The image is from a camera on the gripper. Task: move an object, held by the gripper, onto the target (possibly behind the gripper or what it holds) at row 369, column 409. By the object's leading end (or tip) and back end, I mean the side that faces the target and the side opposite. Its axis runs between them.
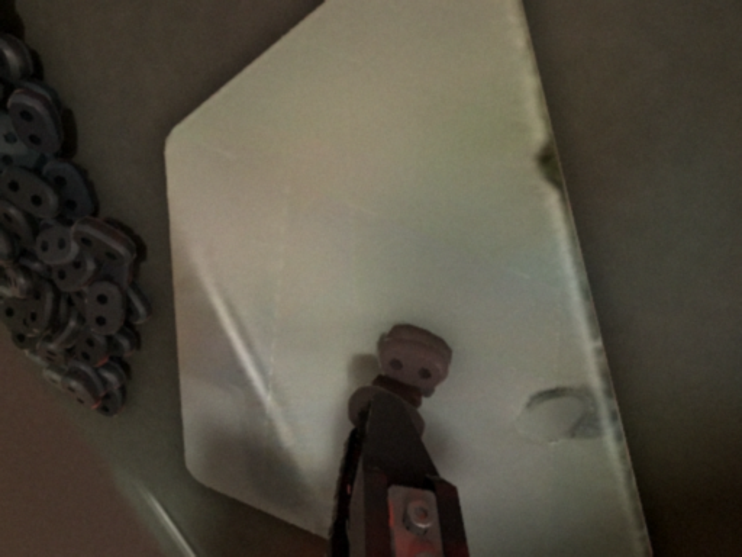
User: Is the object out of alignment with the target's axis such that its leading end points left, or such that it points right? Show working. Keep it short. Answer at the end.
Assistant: Leading end at [390, 410]
10 mm back along its center line: [375, 432]
If it were straight, that would be at [378, 435]
The difference has a component of 4.4 px left
At about 3.89 px/mm, that's 4.4 / 3.89 = 1.1 mm
Its back end leans asin(1.1 / 10) = 6° that way, so its leading end points right
Final answer: Right

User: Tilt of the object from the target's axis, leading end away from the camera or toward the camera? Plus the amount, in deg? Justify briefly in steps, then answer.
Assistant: If it were straight, the object would be seen about 46° from end-on
It's seen about 45° from end-on
Its back end leans 46 - 45 = 1° toward the camera, so its leading end points away from the camera
Final answer: 1° away

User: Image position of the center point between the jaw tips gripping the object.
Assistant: [377, 410]

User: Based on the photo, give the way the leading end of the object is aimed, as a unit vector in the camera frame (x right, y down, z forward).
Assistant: [0.44, -0.40, 0.81]

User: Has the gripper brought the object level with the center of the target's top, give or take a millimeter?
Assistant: No

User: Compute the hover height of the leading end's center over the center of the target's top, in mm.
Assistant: 18.6

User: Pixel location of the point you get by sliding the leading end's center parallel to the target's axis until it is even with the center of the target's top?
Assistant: [410, 369]
